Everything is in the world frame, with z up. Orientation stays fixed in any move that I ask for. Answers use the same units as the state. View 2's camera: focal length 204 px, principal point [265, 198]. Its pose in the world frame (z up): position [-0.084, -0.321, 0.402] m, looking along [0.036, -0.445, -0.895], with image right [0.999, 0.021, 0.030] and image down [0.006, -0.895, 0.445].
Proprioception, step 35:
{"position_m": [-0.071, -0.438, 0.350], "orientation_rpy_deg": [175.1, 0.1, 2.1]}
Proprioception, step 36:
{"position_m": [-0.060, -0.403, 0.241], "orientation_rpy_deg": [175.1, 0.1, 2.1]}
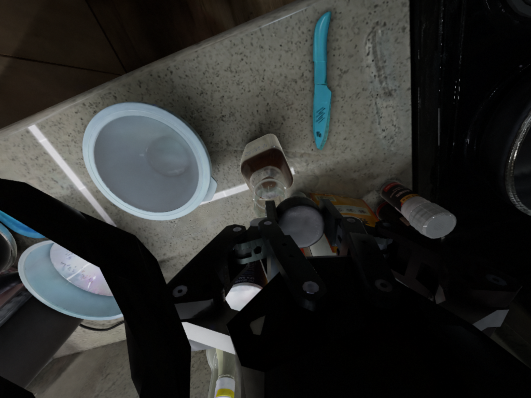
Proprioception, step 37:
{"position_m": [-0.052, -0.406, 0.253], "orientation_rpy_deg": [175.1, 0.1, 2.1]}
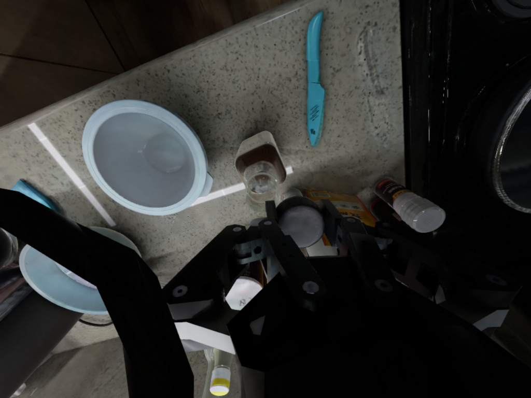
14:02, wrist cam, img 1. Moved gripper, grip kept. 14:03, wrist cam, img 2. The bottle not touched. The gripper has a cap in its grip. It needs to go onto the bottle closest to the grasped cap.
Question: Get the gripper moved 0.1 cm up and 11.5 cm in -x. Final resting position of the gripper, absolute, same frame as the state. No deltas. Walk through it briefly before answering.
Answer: Now at [-0.052, -0.406, 0.253]
Move by [-0.115, 0.000, 0.001]
x: -0.052 - 0.115 = -0.167
y: -0.406 + 0.000 = -0.406
z: 0.253 + 0.001 = 0.254
Final answer: [-0.167, -0.406, 0.254]

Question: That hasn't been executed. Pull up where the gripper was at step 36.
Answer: [-0.060, -0.403, 0.241]
